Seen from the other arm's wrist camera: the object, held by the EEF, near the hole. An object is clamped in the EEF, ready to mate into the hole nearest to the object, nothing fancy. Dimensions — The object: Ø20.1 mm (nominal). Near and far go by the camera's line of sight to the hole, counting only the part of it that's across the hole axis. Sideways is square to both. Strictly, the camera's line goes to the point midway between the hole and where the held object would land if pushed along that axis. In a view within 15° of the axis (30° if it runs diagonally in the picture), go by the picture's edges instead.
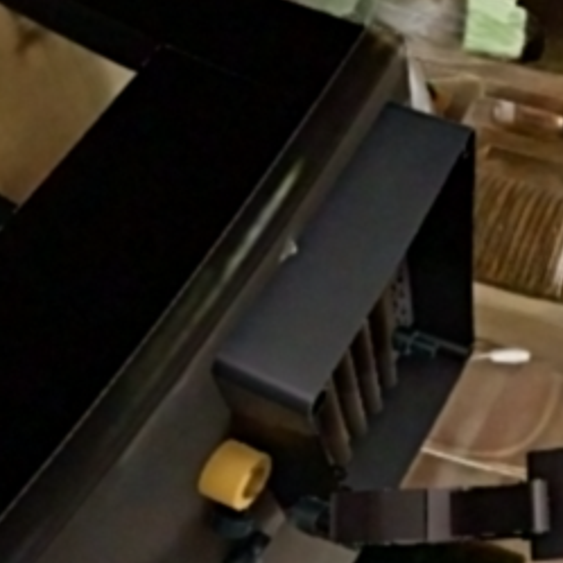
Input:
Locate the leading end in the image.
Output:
(300, 512)
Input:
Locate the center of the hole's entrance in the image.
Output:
(253, 483)
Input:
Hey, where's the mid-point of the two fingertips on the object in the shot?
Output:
(339, 517)
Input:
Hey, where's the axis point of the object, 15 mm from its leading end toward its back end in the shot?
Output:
(326, 522)
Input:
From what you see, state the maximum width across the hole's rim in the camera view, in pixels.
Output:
37 px
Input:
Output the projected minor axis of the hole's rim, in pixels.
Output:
12 px
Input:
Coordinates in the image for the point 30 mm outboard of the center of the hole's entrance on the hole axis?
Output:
(306, 506)
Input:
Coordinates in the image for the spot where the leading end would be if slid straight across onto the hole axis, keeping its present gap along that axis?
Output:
(307, 506)
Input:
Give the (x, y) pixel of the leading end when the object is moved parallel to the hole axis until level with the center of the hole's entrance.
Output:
(245, 488)
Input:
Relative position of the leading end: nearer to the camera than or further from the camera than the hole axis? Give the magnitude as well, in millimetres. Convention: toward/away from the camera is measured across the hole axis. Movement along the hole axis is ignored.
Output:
Unclear from this view: probably between 20 mm nearer and 4 mm nearer. I'd look again from closer, or from another side.
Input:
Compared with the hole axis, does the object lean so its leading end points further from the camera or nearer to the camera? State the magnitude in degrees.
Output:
further, 12°
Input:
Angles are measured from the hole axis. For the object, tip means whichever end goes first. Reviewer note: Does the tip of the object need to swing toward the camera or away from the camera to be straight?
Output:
The tip needs to swing 12° toward the camera.
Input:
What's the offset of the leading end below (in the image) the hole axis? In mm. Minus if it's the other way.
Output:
+4
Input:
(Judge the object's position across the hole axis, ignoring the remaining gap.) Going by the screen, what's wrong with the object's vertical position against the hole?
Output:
It's low
